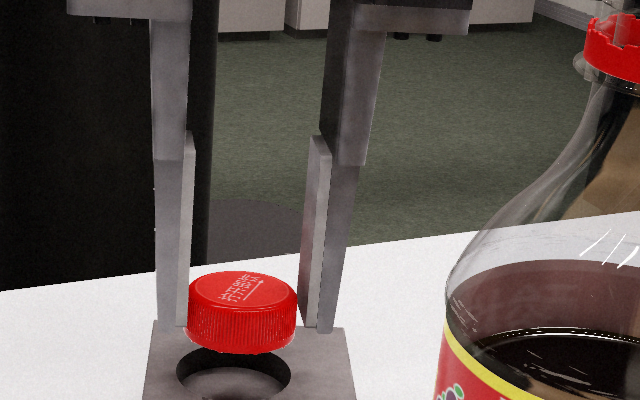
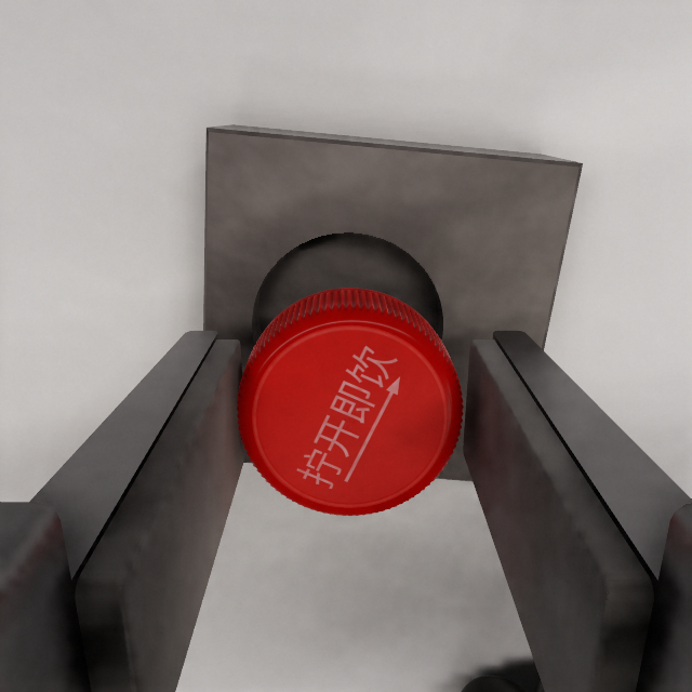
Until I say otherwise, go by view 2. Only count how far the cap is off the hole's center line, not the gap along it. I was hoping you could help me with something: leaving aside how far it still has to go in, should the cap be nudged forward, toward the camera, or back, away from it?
forward

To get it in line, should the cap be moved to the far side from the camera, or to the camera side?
To the camera side, 4 mm.

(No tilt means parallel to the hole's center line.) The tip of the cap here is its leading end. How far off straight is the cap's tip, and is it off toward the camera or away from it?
4°, away from the camera

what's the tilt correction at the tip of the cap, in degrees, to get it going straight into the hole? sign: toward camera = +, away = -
+4°

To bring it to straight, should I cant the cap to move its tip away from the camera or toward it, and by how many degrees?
Tip toward the camera, 4°
